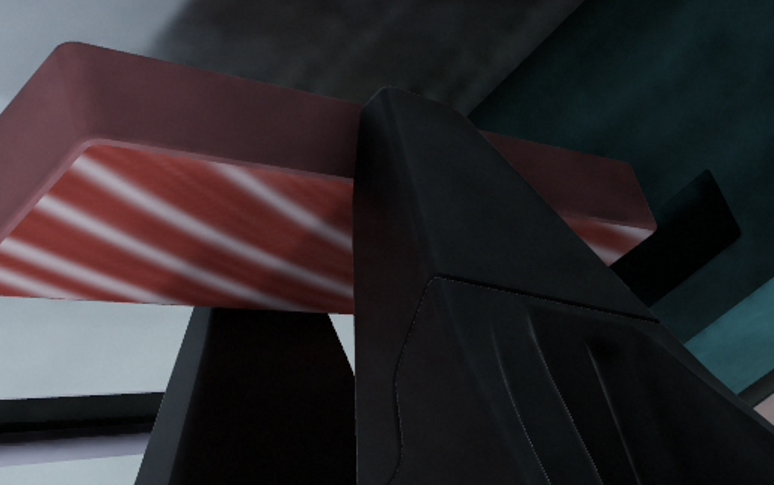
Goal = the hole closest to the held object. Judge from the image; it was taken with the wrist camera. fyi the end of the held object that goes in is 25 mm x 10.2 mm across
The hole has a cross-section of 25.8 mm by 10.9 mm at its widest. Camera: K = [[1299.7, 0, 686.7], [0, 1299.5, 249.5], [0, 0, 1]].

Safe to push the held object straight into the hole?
Not yet. Move the held object 3.8 mm closer to the camera. Then guide it straight in.

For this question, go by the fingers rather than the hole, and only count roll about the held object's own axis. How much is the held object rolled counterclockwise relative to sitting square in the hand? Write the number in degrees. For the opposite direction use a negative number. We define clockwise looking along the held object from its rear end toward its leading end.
-3

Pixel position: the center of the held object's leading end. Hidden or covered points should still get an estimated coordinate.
(581, 246)

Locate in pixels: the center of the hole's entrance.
(659, 254)

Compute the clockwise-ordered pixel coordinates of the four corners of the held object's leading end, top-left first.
(506, 261), (633, 161), (663, 228), (531, 326)

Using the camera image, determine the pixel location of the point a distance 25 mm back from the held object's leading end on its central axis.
(440, 227)

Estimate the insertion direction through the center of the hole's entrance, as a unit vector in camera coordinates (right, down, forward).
[0.60, 0.07, 0.79]

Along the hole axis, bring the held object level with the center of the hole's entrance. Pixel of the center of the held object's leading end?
(637, 251)

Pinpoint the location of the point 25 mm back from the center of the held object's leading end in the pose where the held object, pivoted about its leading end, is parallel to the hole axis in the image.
(437, 230)
